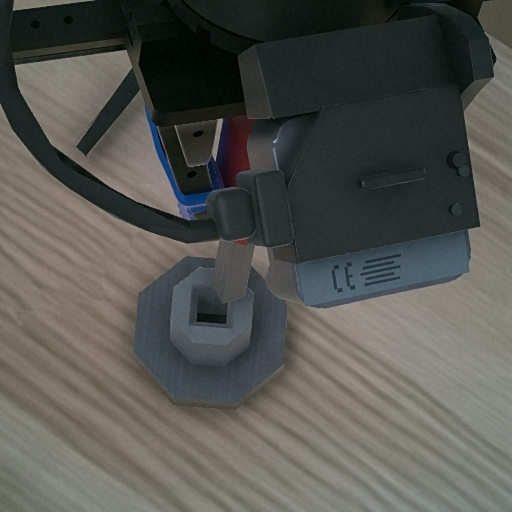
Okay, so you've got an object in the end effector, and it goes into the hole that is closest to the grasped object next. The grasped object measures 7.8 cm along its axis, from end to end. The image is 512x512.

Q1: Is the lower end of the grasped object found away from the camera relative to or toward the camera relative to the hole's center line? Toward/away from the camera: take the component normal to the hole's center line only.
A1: away

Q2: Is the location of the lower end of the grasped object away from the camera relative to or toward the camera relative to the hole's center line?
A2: away

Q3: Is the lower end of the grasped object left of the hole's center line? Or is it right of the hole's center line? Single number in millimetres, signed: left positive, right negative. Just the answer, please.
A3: -4.1

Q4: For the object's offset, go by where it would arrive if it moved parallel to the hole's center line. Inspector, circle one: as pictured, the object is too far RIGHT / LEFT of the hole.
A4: Right

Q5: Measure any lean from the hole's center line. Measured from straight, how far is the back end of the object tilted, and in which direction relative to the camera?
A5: 18°, away from the camera

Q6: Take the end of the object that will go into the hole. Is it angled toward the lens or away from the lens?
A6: Toward the lens

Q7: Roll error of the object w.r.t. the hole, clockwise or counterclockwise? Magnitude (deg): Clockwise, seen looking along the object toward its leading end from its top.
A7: counterclockwise, 29 deg

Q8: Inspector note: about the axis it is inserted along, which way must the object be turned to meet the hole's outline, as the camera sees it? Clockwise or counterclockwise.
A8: clockwise

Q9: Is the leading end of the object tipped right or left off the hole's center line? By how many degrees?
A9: left, 4 deg

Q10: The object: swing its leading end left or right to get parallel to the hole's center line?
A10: right

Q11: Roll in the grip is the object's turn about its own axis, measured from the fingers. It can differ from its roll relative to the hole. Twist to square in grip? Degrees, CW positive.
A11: +9°

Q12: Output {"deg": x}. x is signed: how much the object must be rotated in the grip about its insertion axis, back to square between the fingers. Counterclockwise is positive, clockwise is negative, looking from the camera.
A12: {"deg": -9}

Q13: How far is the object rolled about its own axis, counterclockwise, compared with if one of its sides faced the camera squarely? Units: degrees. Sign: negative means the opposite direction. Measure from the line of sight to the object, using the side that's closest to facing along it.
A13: 35

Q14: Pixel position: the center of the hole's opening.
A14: [212, 306]

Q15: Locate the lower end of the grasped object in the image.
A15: [227, 294]

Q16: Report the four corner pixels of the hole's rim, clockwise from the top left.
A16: [193, 285], [234, 288], [231, 326], [190, 323]

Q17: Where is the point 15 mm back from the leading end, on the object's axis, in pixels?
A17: [233, 261]

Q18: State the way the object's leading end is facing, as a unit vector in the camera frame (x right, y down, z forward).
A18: [-0.13, 0.63, 0.77]

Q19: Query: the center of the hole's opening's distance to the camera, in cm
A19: 56.6 cm

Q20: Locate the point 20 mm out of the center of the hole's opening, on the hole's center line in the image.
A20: [214, 282]

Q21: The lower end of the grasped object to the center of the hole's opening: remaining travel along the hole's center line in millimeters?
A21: 5.0 mm

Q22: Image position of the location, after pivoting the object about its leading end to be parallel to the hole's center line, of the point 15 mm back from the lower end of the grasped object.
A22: [228, 276]

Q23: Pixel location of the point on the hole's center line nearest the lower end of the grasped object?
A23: [212, 300]

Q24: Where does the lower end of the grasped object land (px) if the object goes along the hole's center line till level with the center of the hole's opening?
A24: [226, 299]
